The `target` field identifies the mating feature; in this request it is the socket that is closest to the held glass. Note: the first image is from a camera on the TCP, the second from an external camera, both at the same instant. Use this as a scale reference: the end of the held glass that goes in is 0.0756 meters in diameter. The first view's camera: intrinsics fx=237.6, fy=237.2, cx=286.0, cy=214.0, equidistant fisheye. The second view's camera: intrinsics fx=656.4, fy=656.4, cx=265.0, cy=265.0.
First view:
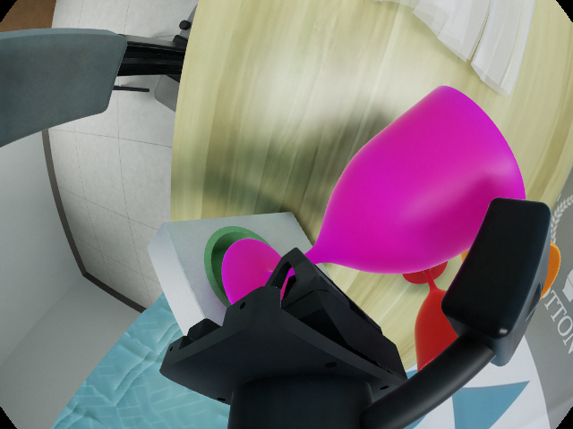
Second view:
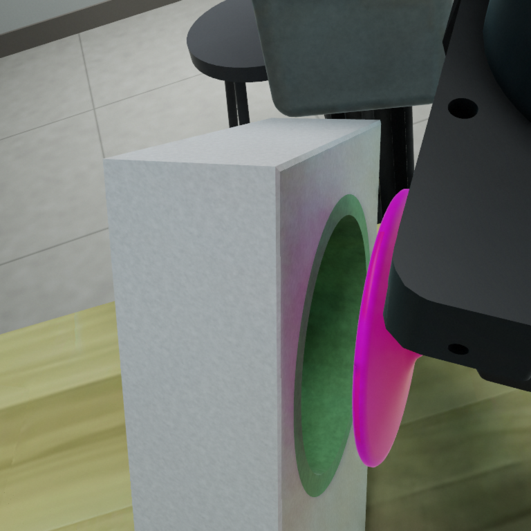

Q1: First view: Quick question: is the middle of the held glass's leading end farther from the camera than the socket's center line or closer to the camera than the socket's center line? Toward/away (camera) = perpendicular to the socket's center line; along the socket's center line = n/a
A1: closer
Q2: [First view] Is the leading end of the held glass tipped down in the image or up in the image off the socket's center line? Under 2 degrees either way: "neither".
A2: up
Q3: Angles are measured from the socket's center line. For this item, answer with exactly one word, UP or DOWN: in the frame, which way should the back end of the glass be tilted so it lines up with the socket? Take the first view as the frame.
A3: UP
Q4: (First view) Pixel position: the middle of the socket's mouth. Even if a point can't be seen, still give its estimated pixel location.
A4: (251, 271)
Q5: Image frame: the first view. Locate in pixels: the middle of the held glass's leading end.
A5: (263, 283)
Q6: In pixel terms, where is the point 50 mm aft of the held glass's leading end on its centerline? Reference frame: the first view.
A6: (314, 256)
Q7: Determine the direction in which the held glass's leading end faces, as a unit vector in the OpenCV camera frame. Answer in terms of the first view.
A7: [-0.71, 0.51, 0.48]
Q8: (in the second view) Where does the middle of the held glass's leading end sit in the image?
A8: (389, 326)
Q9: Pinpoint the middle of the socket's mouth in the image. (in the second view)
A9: (339, 343)
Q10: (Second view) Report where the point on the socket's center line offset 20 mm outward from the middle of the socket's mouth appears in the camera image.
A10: (404, 351)
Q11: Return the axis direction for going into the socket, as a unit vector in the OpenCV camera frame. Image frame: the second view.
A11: [-0.94, -0.09, 0.33]
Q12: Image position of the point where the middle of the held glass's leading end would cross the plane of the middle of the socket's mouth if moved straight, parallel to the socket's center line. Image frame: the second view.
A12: (327, 318)
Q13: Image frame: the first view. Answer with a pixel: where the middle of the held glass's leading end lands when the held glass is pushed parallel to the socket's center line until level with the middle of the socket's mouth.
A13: (249, 291)
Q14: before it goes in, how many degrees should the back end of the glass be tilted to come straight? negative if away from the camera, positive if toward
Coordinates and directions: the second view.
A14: -3°
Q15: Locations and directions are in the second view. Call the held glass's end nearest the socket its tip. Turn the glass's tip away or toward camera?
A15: toward
